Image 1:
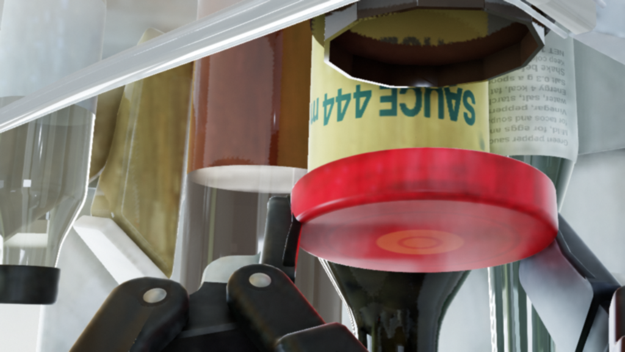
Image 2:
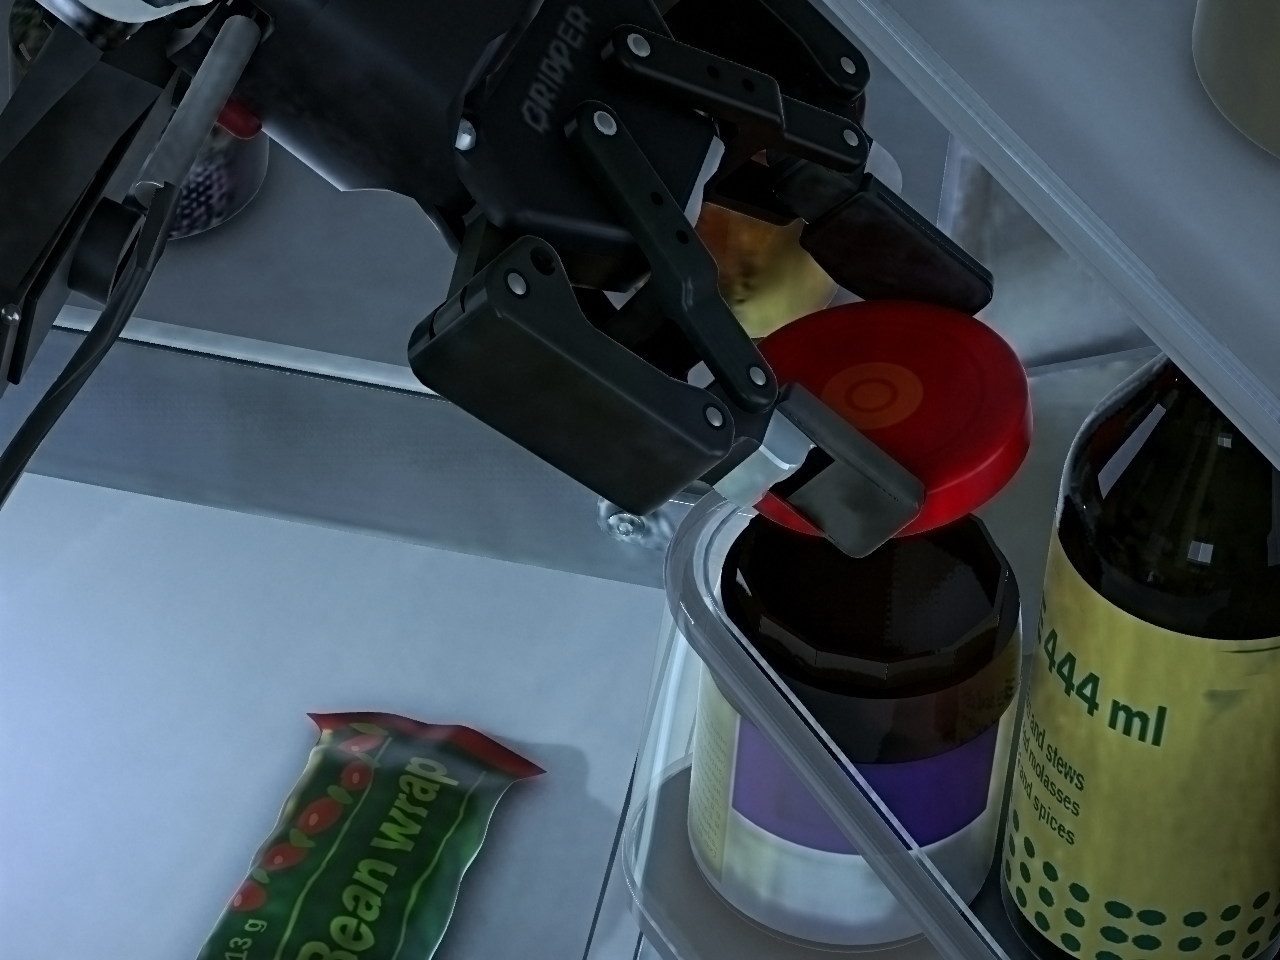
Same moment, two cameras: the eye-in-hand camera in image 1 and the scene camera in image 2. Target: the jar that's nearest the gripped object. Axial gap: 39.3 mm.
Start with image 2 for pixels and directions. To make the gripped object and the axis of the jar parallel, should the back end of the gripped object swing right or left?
right

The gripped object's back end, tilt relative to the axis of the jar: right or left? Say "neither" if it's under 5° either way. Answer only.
left

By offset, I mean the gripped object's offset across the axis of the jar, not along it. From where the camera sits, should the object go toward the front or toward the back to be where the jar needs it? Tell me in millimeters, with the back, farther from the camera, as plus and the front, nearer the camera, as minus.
+3.3 mm

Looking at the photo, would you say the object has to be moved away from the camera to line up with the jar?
Yes

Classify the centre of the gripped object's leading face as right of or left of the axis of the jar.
left

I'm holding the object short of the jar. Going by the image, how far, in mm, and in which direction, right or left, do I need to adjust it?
3.3 mm, right
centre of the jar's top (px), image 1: (429, 55)
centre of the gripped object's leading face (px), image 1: (418, 200)
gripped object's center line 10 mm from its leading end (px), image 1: (419, 238)
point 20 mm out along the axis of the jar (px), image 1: (430, 128)
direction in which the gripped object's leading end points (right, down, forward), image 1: [0.04, -0.93, 0.38]
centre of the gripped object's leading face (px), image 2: (876, 436)
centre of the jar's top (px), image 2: (873, 565)
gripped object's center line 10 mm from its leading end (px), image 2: (872, 399)
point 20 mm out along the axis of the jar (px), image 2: (883, 496)
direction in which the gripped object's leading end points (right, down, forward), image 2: [0.13, 0.74, 0.66]
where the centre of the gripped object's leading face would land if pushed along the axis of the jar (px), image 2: (856, 574)
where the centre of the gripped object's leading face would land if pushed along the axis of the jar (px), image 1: (417, 50)

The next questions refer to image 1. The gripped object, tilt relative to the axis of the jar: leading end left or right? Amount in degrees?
1° left
